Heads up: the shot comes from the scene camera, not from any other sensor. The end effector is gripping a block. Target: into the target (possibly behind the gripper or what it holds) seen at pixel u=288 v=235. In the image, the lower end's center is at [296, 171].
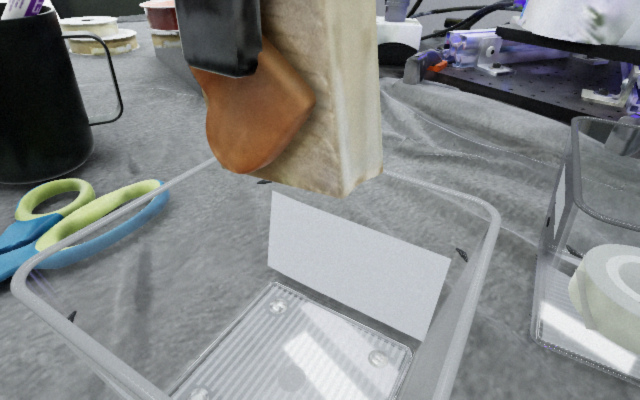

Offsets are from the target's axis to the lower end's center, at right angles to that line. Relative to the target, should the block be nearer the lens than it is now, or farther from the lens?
Nearer
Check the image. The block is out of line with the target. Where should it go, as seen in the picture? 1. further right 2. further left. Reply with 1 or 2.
2
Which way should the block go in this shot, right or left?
It should go left.
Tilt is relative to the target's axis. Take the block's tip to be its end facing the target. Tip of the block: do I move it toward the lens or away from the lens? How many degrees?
Away from the lens, 9.4°
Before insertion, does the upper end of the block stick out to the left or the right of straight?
left
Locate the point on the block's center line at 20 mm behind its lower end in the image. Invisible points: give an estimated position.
[286, 105]
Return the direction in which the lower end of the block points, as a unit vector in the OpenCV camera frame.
[0.11, 0.89, 0.43]
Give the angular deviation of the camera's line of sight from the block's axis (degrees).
69.2
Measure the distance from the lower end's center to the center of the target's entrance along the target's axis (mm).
10.0
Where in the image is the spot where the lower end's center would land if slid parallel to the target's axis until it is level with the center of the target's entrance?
[296, 198]
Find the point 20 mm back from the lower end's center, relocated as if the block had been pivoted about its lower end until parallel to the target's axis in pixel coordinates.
[295, 107]
